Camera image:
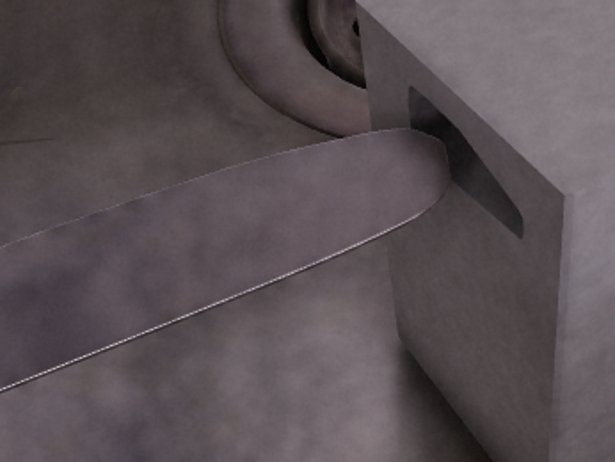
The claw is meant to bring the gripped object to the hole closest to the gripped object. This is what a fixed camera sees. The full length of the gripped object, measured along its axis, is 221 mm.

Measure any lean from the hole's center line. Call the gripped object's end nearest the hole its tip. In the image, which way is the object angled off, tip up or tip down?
Tip down
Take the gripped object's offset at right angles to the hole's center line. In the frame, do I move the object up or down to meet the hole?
down
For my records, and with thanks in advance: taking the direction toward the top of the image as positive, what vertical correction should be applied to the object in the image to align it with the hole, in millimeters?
-1.7 mm
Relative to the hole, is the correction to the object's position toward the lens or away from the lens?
Toward the lens
